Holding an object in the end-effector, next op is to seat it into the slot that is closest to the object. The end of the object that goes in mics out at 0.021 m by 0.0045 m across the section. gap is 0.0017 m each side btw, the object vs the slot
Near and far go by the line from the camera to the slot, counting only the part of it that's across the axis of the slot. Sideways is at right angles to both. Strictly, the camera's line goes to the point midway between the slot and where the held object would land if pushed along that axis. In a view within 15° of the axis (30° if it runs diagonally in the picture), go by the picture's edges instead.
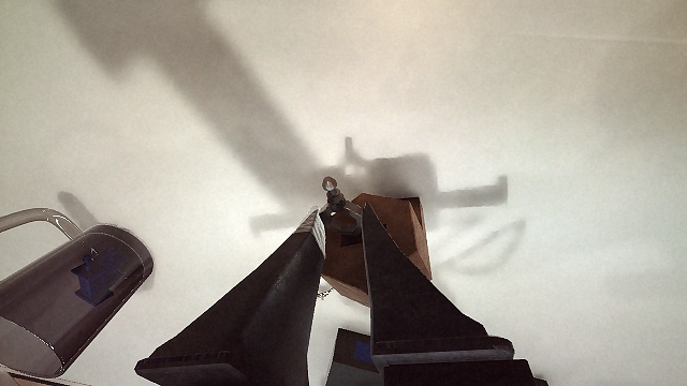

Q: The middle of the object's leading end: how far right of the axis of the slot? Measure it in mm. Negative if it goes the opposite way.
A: -4.3

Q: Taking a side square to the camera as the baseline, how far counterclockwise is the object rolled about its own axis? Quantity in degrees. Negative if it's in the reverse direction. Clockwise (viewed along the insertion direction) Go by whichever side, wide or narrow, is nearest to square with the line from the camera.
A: -32

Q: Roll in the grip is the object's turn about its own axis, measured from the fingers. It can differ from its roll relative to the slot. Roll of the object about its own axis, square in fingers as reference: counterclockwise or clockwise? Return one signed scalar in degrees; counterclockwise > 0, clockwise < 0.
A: -13

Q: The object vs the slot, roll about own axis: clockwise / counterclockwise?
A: Clockwise

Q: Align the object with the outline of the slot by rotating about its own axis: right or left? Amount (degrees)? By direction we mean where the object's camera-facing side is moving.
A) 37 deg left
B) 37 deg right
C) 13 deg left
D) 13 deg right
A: D

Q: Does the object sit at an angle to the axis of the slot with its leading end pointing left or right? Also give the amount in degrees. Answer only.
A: Left, 9 deg
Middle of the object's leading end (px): (349, 231)
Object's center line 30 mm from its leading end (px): (331, 189)
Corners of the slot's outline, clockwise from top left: (341, 234), (386, 223), (387, 236), (340, 247)
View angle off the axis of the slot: 39 deg
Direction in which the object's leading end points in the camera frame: [0.26, 0.67, 0.70]
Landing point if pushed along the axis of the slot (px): (355, 239)
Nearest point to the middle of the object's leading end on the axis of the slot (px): (357, 227)
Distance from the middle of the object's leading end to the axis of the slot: 4.4 mm
